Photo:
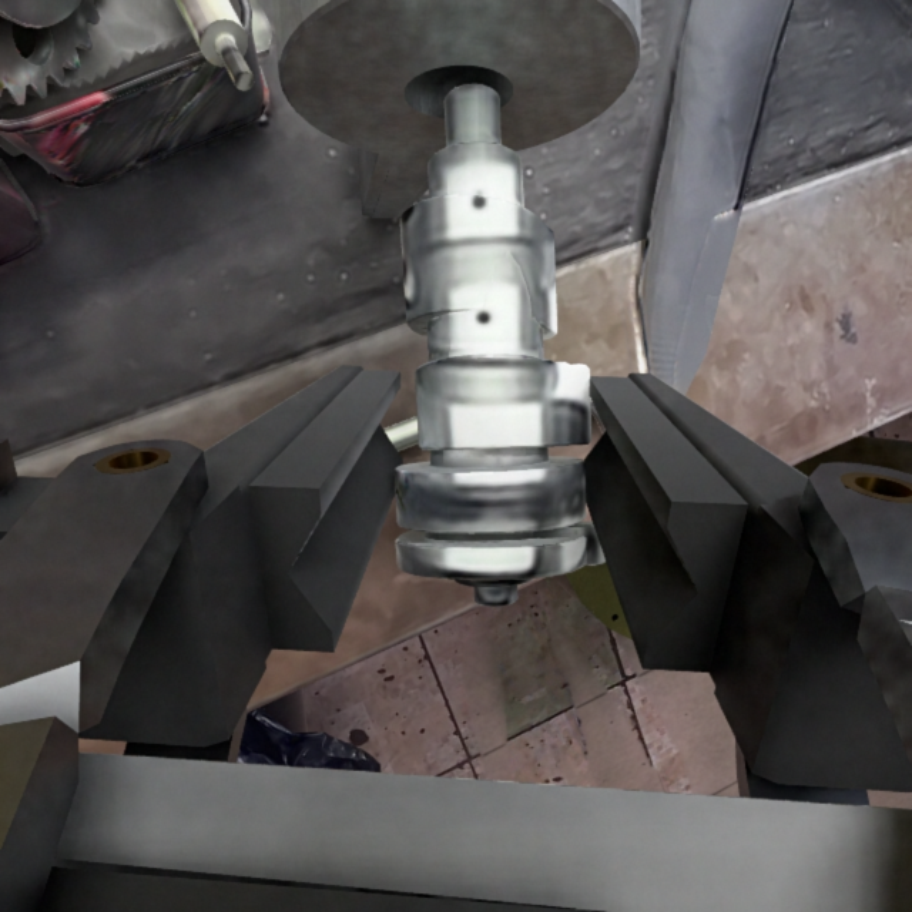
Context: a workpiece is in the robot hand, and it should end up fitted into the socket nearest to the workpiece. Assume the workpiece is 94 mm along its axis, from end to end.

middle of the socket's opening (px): [458, 94]
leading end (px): [471, 98]
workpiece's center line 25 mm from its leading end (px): [477, 240]
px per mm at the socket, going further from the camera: 2.8
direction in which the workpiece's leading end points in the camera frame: [-0.04, -1.00, -0.07]
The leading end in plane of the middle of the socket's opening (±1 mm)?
yes
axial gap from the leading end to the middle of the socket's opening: 0.5 mm
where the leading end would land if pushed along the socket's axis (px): [471, 95]
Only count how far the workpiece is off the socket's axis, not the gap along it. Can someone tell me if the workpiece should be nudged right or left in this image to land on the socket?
It should be nudged left.
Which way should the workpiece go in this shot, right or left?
It should go left.
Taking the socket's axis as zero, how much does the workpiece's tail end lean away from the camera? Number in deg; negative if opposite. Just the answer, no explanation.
-4
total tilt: 4°
